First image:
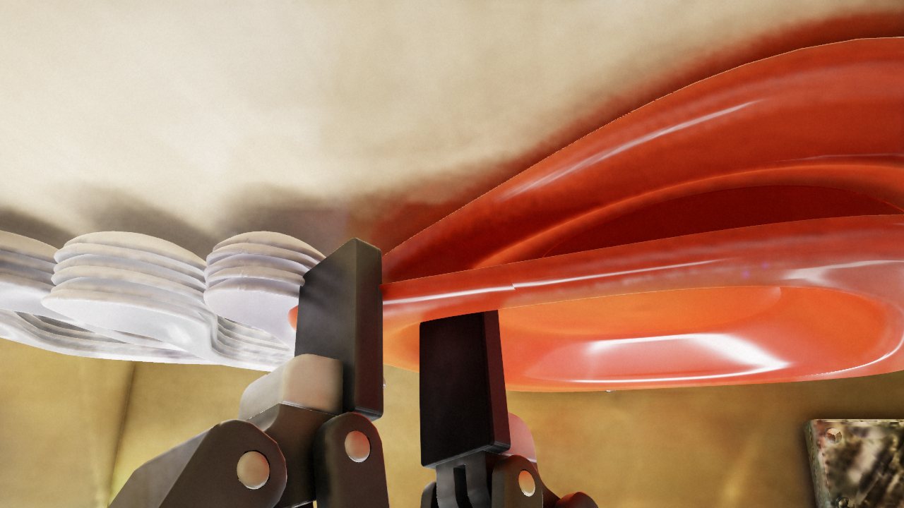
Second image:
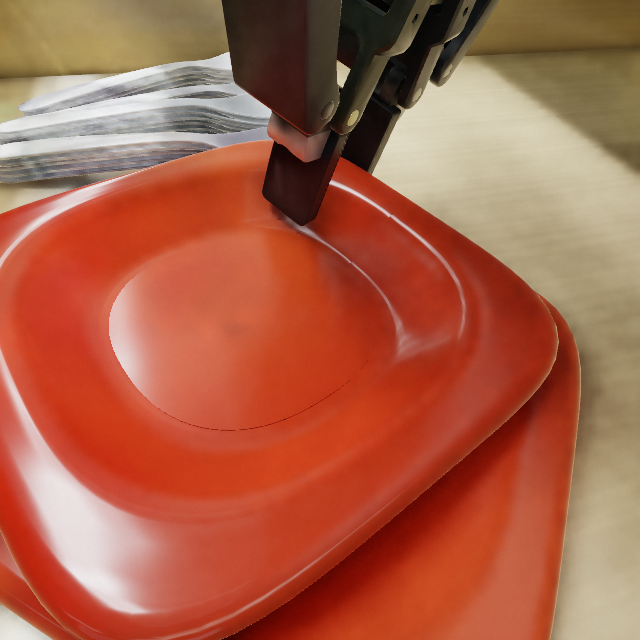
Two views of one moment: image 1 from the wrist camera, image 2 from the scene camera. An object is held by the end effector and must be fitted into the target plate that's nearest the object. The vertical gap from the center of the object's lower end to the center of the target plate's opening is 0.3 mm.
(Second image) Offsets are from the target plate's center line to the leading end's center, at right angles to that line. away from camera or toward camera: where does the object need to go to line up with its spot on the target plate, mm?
toward camera, 20.1 mm
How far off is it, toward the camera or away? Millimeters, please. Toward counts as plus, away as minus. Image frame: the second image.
-20.1 mm
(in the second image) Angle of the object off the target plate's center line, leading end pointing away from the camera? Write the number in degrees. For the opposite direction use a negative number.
-0.1
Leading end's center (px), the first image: [625, 301]
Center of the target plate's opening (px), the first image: [716, 289]
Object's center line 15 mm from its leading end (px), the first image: [629, 353]
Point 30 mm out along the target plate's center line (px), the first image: [731, 405]
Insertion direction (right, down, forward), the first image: [0.02, -0.94, 0.33]
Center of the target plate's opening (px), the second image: [292, 366]
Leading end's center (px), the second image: [246, 316]
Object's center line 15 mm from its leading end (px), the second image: [244, 280]
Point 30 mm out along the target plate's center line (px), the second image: [295, 291]
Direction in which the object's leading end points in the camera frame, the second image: [-0.06, 0.69, 0.72]
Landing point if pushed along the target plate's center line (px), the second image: [246, 317]
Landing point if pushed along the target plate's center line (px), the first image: [625, 300]
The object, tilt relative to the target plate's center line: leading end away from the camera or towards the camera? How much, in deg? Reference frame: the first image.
0.0 degrees
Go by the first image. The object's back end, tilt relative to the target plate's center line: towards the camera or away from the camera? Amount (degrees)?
0.0 degrees
